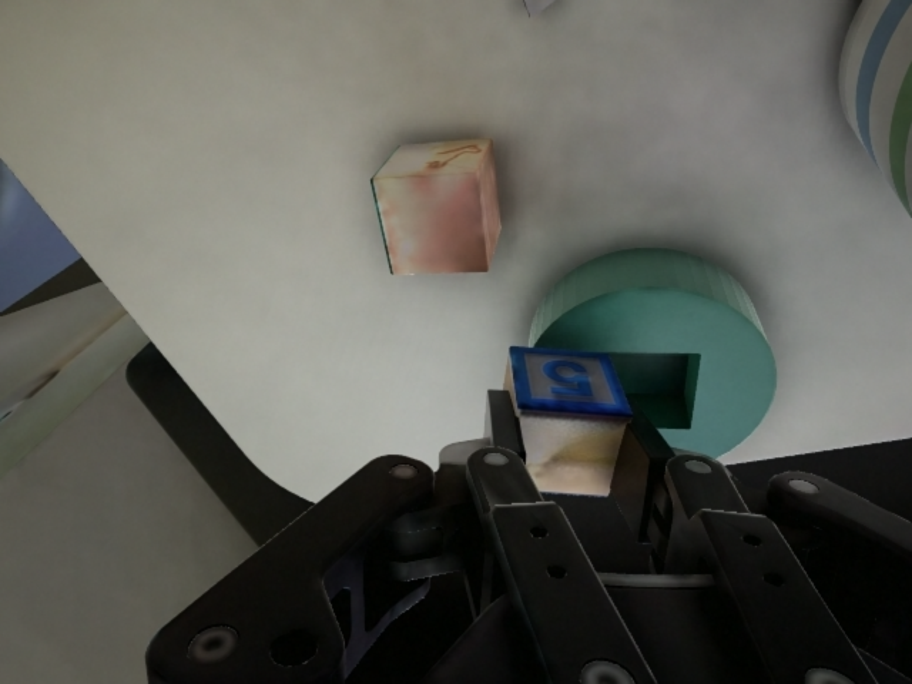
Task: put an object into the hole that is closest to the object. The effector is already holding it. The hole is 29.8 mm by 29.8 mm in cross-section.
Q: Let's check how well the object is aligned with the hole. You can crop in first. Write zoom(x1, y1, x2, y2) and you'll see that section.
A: zoom(300, 160, 770, 630)
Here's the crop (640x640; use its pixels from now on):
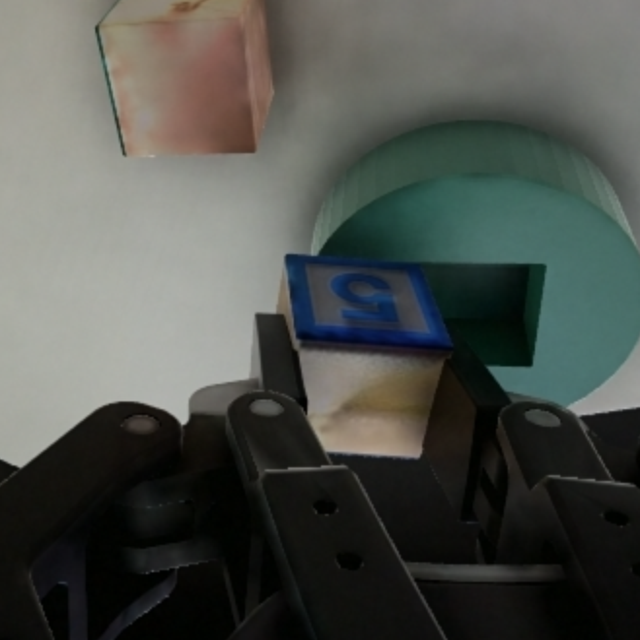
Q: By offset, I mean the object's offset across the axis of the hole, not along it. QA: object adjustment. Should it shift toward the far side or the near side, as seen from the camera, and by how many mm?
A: Far side, 9 mm
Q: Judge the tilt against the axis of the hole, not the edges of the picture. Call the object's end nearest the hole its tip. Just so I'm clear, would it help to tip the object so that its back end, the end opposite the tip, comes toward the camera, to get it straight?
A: No
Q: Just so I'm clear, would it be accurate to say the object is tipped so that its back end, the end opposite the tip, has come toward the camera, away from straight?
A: Yes
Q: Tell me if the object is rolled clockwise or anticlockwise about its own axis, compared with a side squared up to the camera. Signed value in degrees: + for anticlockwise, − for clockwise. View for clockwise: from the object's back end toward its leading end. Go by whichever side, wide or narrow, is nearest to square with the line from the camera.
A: -20
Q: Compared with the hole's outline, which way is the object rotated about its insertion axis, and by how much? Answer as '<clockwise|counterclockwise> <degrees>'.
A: clockwise 12
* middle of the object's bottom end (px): (341, 312)
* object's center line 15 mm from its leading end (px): (351, 356)
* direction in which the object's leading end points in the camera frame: [0.01, -0.52, 0.86]
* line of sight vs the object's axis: 37 degrees
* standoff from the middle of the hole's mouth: 10 mm
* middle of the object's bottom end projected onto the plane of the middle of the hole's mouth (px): (344, 283)
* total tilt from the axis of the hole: 11 degrees
